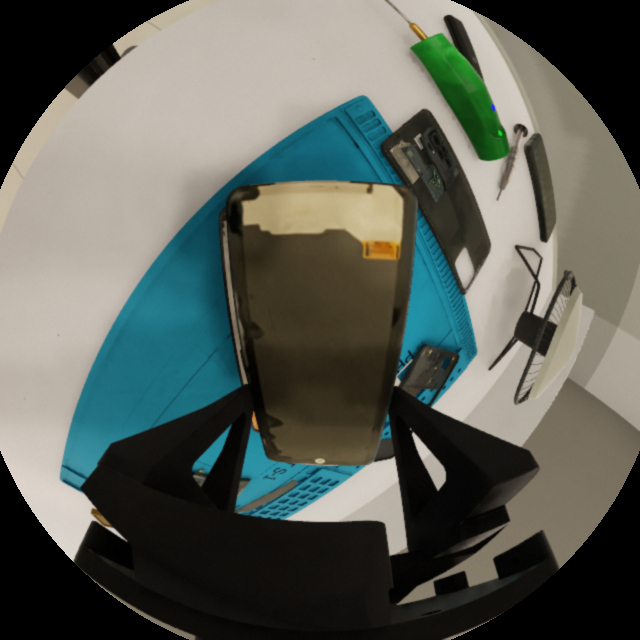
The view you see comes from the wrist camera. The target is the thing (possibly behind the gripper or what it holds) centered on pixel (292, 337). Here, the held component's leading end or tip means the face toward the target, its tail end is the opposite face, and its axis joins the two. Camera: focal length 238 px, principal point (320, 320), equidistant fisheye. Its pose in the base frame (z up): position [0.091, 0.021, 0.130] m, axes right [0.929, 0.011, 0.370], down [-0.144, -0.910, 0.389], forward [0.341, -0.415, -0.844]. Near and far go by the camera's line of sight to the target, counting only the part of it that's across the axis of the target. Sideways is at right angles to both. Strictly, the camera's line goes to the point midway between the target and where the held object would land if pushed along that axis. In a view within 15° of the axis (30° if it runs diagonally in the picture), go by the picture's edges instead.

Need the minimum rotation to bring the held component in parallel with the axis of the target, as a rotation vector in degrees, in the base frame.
[0, 25, 0]
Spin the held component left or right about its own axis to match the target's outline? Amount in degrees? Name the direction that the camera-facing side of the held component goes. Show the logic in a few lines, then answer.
Across its leading end, its midline runs from (245, 368) to (397, 373)
Matched to the target, that would run from (245, 368) to (397, 374)
So it's rolled about 1° left
Answer: right, 1°
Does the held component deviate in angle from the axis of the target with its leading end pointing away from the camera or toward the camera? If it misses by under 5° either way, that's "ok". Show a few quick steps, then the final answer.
Leading end at (320, 373)
10 mm back along its center line: (319, 387)
If it were straight, that would be at (329, 386)
The difference has a component of 3.0 px toward the camera
At about 1.67 px/mm, that's 3.0 / 1.67 = 1.8 mm
Its tail end leans asin(1.8 / 10) = 10° that way, so its leading end points away from the camera
Answer: away
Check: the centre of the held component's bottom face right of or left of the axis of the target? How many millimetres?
right, 2.4 mm
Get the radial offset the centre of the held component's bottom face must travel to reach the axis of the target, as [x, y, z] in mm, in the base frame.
[-0.6, -4.5, 0.0]
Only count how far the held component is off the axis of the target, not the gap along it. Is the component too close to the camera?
Yes.
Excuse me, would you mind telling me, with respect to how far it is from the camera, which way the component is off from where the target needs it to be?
Too near the camera
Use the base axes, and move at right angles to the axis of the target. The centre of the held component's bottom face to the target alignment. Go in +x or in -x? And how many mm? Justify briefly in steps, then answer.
Move right ≈ -2.4 mm, along [0.90, 0.43, 0.00]
Move away from the camera ≈ 3.8 mm, along [0.43, -0.90, 0.00]
x: -2.4 × 0.9 + 3.8 × 0.43 = -0.5 mm
Answer: -x, 0.5 mm
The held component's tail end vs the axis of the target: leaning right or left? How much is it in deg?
left, 22°
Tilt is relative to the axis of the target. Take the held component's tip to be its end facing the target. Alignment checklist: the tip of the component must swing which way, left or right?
left
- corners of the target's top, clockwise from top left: (217, 205), (351, 203), (339, 412), (253, 434)
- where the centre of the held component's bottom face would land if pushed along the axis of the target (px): (293, 330)
